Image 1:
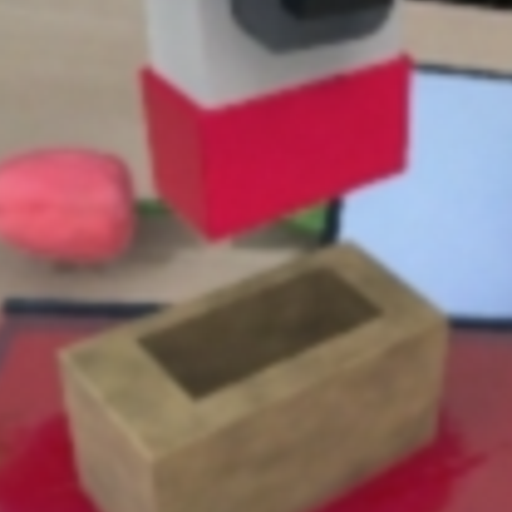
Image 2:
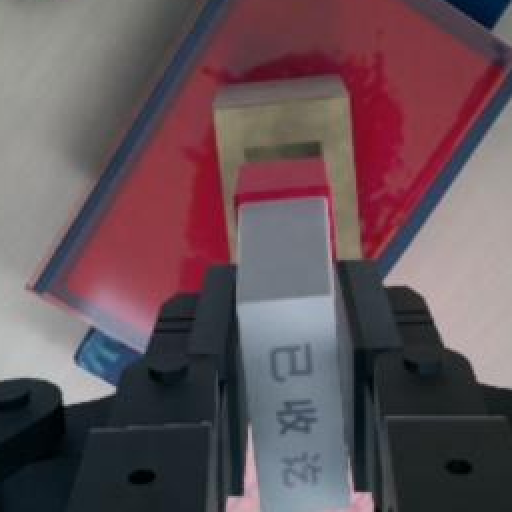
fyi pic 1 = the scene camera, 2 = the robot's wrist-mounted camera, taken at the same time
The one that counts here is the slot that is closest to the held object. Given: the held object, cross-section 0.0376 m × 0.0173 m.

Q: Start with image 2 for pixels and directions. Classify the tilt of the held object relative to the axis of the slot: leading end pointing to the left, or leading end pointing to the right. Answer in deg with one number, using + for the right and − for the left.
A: 0

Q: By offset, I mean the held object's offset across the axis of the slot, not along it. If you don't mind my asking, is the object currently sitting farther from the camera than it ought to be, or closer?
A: closer

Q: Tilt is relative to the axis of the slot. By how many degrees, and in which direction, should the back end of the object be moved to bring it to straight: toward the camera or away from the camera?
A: 2°, toward the camera

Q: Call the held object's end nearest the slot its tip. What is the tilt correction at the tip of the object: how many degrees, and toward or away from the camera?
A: 2° away from the camera

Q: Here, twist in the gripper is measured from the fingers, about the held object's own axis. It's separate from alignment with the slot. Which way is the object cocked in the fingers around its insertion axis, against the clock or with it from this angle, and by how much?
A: Against the clock, 4°

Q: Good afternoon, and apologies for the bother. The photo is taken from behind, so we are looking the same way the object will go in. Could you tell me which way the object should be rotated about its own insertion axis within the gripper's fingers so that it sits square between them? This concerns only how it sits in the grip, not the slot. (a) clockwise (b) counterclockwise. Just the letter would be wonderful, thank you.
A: a
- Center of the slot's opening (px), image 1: (266, 326)
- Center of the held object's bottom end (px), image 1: (286, 182)
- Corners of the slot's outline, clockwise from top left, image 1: (135, 339), (325, 264), (386, 314), (194, 402)
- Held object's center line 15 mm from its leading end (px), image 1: (283, 99)
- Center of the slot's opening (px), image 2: (288, 226)
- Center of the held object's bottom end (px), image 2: (289, 248)
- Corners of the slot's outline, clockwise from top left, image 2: (238, 148), (321, 140), (335, 300), (256, 308)
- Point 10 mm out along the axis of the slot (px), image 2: (289, 239)
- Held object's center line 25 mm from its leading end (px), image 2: (291, 297)
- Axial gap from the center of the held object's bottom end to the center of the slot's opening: 28.5 mm
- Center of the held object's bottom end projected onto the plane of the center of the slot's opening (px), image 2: (287, 209)
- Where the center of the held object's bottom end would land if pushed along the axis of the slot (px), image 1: (287, 318)
